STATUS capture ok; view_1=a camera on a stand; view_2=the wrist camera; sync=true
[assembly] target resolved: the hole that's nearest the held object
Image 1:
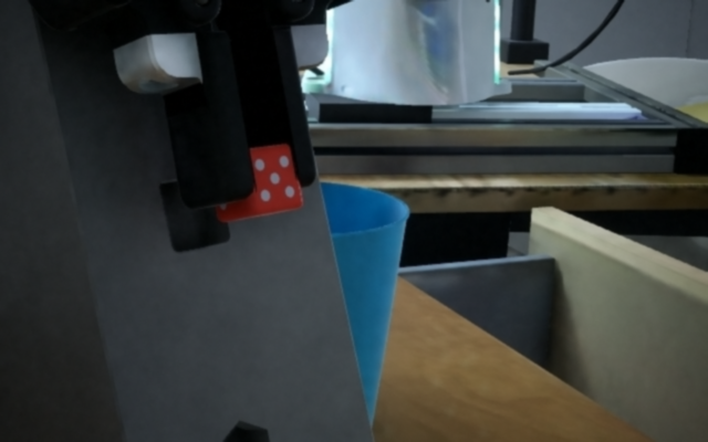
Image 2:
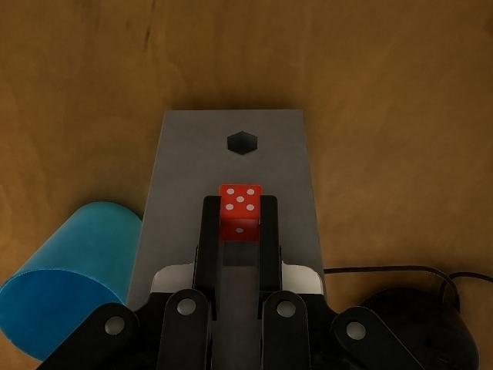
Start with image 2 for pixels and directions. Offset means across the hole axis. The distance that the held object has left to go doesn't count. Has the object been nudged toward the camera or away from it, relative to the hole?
Toward it
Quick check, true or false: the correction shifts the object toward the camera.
False
